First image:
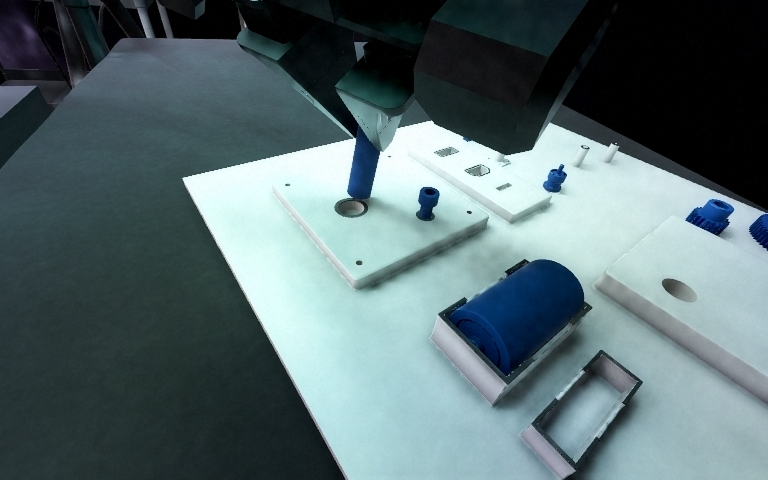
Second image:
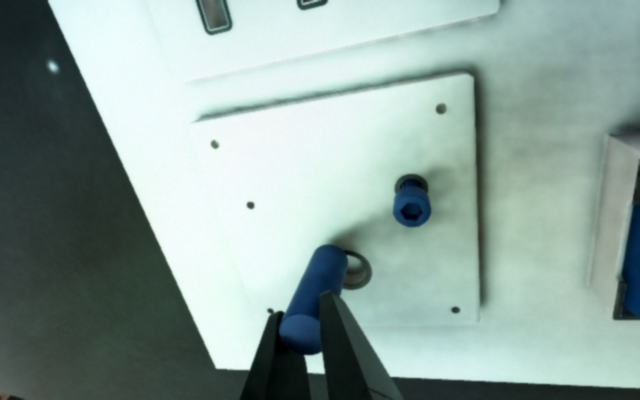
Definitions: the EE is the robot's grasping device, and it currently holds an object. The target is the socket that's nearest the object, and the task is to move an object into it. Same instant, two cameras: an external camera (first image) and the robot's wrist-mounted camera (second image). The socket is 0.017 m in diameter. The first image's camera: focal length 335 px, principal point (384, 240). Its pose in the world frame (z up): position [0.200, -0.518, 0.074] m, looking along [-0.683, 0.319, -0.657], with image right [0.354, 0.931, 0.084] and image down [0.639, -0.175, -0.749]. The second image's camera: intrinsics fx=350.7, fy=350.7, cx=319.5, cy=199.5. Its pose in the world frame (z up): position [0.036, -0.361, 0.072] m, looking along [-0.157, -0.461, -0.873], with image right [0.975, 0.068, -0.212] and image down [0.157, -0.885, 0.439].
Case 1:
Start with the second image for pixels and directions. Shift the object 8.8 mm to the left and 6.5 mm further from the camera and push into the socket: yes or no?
No. That move goes the wrong way. Tilt the object's tail end 8° further from the camera, pivoting on its leading end. Shift the object 8.8 mm to the right and 6.5 mm further from the camera. Then push it straight in.
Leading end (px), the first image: (358, 193)
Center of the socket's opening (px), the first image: (351, 207)
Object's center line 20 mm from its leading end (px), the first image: (364, 167)
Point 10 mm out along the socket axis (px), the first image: (351, 194)
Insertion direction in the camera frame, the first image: [-0.08, 0.75, 0.66]
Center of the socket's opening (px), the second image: (347, 270)
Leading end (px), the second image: (330, 260)
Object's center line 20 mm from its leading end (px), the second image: (321, 284)
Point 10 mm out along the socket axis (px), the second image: (344, 284)
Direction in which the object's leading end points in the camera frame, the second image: [0.19, -0.31, 0.93]
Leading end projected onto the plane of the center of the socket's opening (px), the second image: (332, 254)
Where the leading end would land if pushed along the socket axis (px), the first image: (358, 199)

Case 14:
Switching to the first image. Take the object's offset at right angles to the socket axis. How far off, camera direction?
9.9 mm too far from the camera.

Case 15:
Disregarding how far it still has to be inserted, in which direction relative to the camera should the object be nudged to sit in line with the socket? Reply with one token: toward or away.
toward
